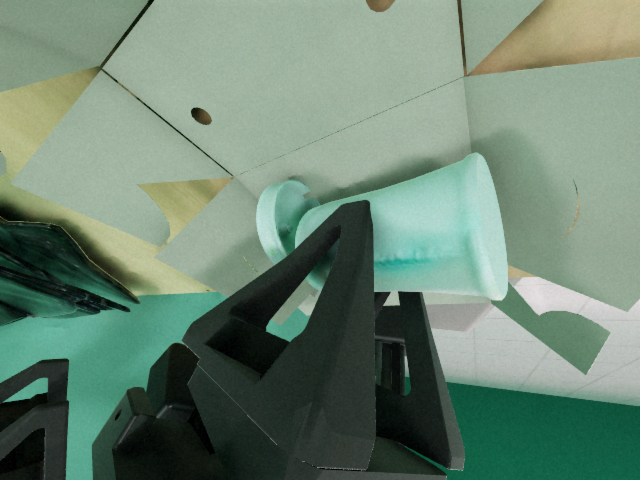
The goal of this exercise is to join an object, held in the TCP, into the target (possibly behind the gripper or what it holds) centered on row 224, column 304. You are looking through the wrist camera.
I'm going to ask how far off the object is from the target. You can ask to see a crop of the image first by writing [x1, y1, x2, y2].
[270, 80, 600, 410]
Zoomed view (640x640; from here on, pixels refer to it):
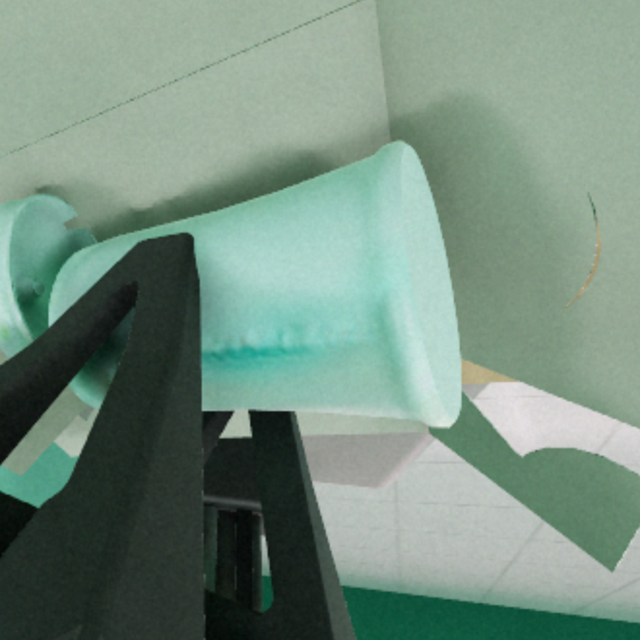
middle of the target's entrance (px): (66, 279)
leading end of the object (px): (110, 327)
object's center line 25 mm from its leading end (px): (185, 316)
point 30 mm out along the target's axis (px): (161, 257)
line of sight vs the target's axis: 57 deg
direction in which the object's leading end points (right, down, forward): [-0.73, 0.13, 0.67]
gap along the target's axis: 9.8 mm
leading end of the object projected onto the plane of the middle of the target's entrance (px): (81, 331)

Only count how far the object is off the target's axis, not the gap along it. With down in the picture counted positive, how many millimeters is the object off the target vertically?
15.7 mm

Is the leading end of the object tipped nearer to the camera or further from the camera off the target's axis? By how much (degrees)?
12 deg further

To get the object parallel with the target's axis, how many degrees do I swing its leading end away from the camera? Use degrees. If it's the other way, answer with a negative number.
-12

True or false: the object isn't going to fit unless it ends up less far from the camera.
True

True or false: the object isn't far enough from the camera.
False
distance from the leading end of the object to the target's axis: 15.9 mm
